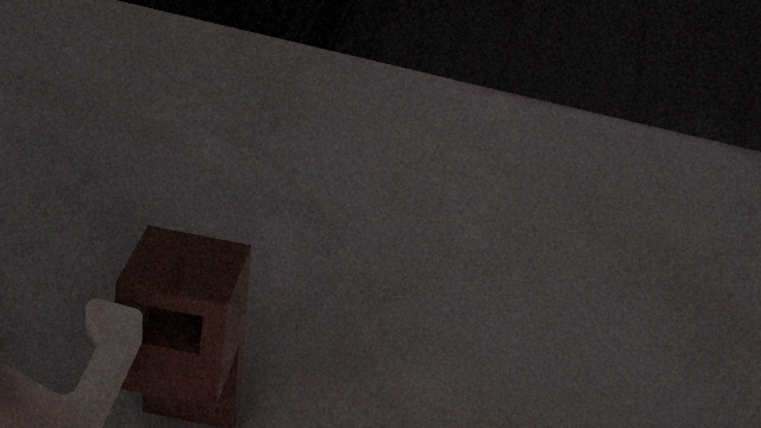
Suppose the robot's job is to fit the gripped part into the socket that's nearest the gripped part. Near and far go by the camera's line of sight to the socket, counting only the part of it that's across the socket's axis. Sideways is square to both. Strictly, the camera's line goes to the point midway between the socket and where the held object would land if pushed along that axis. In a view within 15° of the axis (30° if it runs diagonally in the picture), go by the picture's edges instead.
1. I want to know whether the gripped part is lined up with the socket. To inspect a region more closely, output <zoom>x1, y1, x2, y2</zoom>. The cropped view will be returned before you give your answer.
<zoom>0, 130, 270, 400</zoom>
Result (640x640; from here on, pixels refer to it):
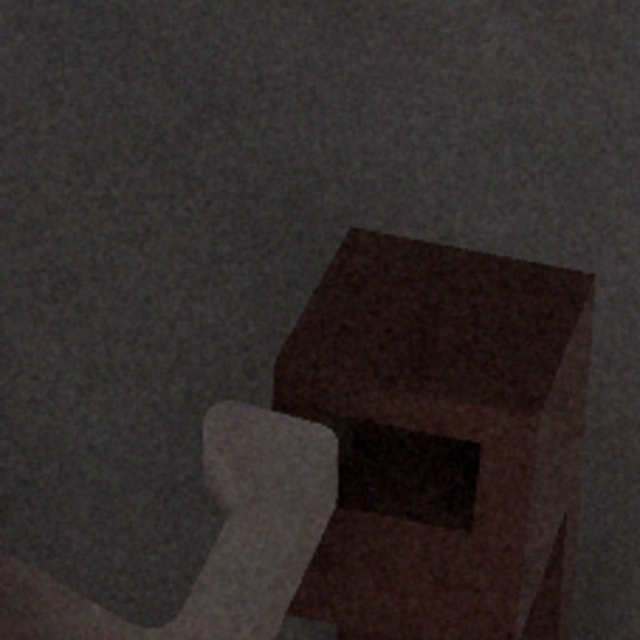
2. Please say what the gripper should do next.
Tilt the gripped part's rear end 16° toward the viewer, pivoting on its leading end. Roll it 2° anticlockwise, as seen from its rear end. Move the gripped part 12 mm to the right and 5 mm away from the viewer. Then guide it straight in.
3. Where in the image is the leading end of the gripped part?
(280, 441)
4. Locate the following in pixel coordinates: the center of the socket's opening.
(400, 473)
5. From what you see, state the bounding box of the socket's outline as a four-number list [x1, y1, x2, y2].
[321, 413, 481, 532]
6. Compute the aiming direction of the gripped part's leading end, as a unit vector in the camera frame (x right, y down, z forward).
[0.21, -0.68, 0.70]
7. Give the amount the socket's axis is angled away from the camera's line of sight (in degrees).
38
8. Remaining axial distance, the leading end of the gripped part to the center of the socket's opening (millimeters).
9 mm
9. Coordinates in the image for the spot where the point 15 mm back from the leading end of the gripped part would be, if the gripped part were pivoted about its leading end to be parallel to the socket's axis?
(231, 533)
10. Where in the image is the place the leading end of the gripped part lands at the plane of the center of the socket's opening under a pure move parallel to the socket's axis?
(308, 389)
